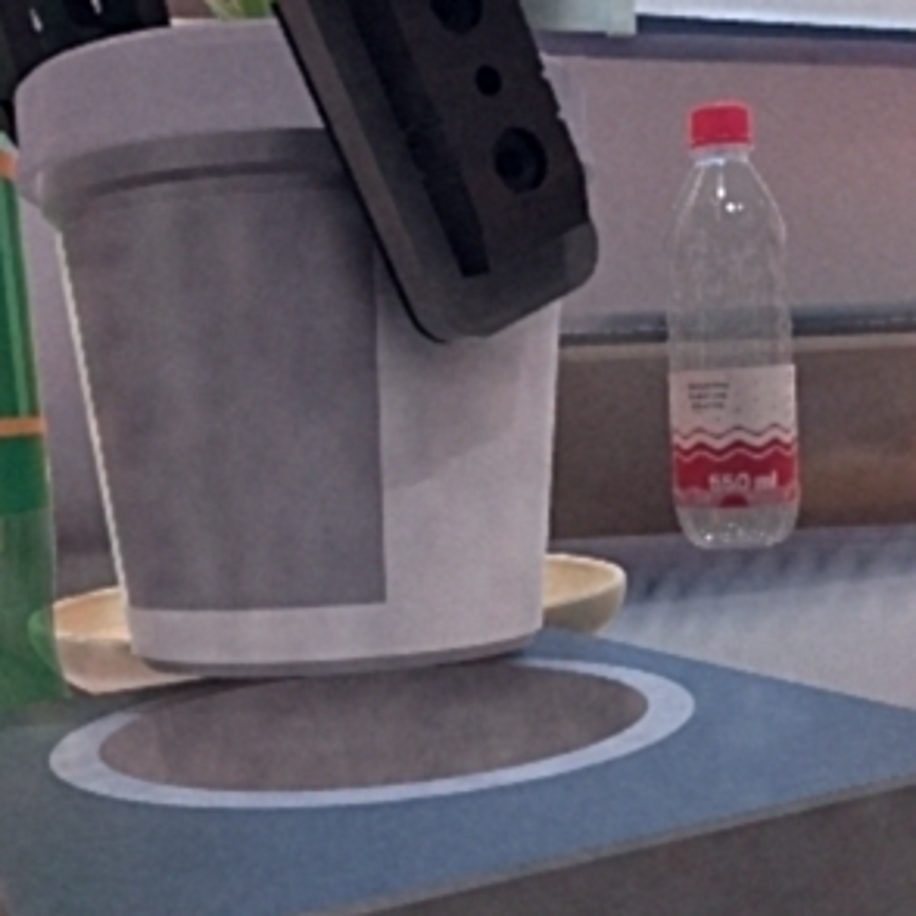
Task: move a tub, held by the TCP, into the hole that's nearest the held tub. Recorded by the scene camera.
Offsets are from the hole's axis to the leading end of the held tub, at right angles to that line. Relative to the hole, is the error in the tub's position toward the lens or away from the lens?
Away from the lens

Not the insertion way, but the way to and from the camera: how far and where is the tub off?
27 mm too far from the camera

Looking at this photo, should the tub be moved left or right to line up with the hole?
It should be moved right.

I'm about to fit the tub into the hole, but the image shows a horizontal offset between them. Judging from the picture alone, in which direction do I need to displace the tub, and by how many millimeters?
Right, 4 mm.

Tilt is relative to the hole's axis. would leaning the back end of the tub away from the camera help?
no

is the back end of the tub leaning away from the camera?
yes

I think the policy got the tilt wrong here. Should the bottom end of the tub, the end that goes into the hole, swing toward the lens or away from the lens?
away
